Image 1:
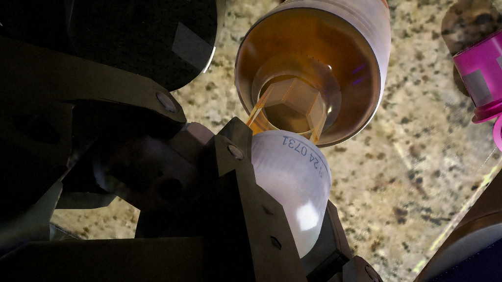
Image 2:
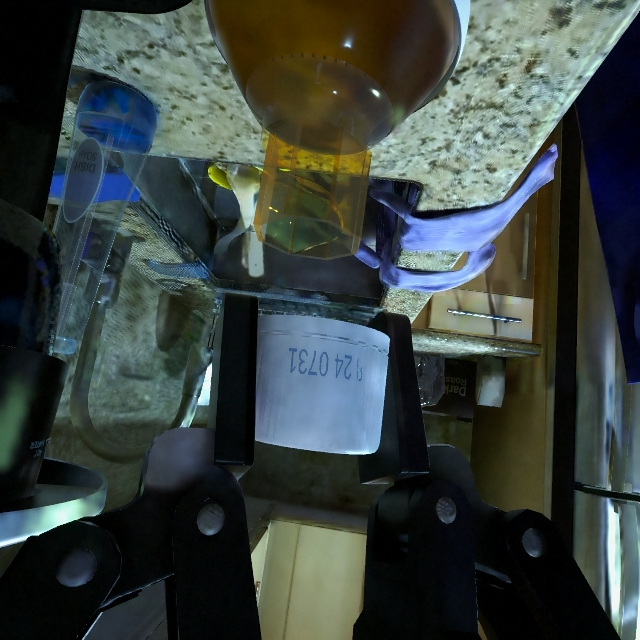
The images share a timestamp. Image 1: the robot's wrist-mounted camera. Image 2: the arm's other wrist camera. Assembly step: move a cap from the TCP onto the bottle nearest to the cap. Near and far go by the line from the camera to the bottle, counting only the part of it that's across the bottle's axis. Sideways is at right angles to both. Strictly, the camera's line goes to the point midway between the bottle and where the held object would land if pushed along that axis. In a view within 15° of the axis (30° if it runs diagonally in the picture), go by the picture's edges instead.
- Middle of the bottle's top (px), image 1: (279, 134)
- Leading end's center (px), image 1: (280, 175)
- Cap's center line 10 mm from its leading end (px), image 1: (273, 193)
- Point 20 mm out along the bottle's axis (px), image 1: (265, 161)
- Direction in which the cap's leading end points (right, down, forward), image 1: [0.27, -0.43, 0.86]
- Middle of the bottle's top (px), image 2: (307, 239)
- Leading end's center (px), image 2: (321, 330)
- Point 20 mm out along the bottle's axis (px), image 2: (294, 323)
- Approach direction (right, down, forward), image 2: [0.14, -0.97, 0.21]
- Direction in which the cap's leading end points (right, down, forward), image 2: [0.13, -0.97, 0.20]
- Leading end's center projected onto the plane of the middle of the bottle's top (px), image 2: (333, 246)
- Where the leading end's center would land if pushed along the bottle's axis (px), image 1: (294, 147)
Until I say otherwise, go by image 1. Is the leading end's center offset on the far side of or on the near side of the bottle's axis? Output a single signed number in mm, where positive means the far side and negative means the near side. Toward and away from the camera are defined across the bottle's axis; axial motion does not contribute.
1.8
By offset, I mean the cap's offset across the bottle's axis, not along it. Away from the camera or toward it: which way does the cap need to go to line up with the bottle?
toward
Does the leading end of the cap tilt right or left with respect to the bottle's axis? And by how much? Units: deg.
Left, 1°
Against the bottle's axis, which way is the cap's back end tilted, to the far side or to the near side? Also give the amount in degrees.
Far side, 1°
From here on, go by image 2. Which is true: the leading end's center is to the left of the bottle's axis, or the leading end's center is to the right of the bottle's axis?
Right
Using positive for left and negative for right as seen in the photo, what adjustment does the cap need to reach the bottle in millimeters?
+6.3 mm
